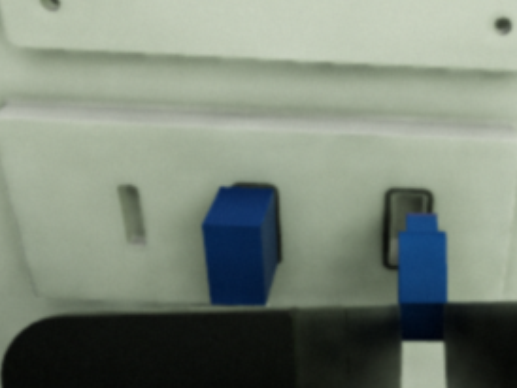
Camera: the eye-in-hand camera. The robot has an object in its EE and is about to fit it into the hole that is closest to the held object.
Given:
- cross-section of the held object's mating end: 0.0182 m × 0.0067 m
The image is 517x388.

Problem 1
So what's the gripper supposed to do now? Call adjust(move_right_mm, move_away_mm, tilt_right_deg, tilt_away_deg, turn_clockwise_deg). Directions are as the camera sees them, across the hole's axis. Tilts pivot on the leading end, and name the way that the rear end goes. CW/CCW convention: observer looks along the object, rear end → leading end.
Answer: adjust(-3.1, 1.8, 0, 1, 2)

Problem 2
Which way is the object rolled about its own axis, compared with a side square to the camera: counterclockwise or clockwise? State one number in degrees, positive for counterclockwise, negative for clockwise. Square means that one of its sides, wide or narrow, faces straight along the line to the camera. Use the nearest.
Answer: -2

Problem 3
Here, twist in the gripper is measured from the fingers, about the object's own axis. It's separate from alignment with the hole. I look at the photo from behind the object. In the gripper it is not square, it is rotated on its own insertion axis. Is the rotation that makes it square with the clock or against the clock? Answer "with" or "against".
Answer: against

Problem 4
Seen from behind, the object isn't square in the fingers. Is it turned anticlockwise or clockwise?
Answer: clockwise

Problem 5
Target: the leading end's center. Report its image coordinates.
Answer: [420, 247]

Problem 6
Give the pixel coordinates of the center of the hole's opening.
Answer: [407, 230]

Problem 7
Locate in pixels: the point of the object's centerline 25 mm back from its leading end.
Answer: [422, 319]

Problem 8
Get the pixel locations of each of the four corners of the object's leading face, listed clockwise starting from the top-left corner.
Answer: [406, 212], [436, 213], [434, 280], [405, 280]

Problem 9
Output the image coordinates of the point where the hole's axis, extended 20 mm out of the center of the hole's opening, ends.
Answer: [406, 282]

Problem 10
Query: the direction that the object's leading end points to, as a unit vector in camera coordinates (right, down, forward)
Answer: [-0.03, -0.47, 0.88]

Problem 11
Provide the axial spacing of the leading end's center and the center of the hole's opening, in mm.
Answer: 10 mm

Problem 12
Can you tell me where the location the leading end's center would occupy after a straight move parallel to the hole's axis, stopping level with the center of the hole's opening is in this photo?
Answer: [420, 224]
